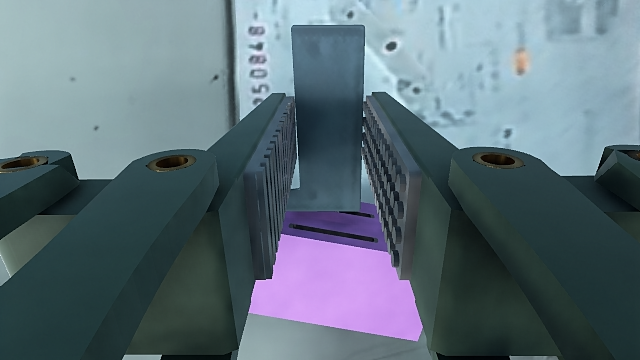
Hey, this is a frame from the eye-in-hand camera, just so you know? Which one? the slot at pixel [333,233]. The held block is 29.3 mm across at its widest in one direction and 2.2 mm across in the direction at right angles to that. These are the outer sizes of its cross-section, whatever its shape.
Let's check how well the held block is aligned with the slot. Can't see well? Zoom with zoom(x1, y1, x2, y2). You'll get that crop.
zoom(170, 0, 480, 310)
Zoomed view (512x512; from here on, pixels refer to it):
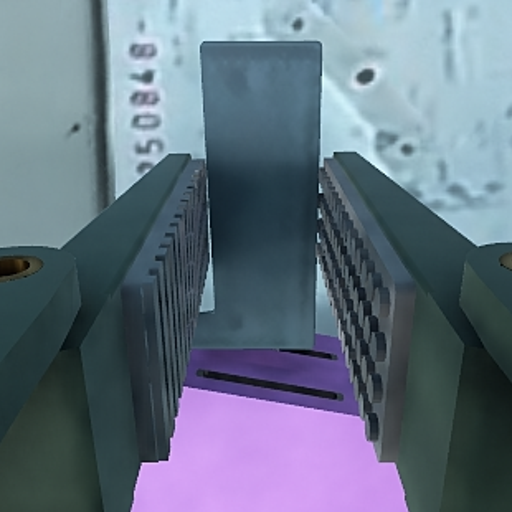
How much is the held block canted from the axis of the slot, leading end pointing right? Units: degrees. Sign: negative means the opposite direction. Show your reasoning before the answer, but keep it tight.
Leading end at (251, 349)
50 mm back along its center line: (257, 123)
If it were straight, that would be at (292, 127)
The difference has a component of 35.6 px left
At about 5.11 px/mm, that's 35.6 / 5.11 = 7.0 mm
Its back end leans asin(7.0 / 50) = 8° that way, so its leading end points right
Answer: +8
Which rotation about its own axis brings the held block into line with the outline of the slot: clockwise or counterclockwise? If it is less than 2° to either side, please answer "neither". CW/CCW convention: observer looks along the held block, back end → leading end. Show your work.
Across its leading end, its midline runs from (190, 347) to (312, 350)
Matched to the slot, that would run from (190, 346) to (313, 352)
So it's rolled about 3° counterclockwise
Answer: Clockwise
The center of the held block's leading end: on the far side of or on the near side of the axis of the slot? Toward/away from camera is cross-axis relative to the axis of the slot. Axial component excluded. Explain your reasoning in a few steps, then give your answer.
Leading end at (251, 349), slot at (270, 384)
Gap along the axis ≈ 4.1 mm
Pushed straight in, it lands at (248, 364)
Its miss has a component of 15.8 px to the far side
Scale that way ≈ 2.29 px/mm
Offset = 15.8 / 2.29 = 6.9 mm
Answer: Far side
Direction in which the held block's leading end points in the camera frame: [-0.02, 0.92, 0.40]
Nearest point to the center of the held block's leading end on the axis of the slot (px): (273, 369)
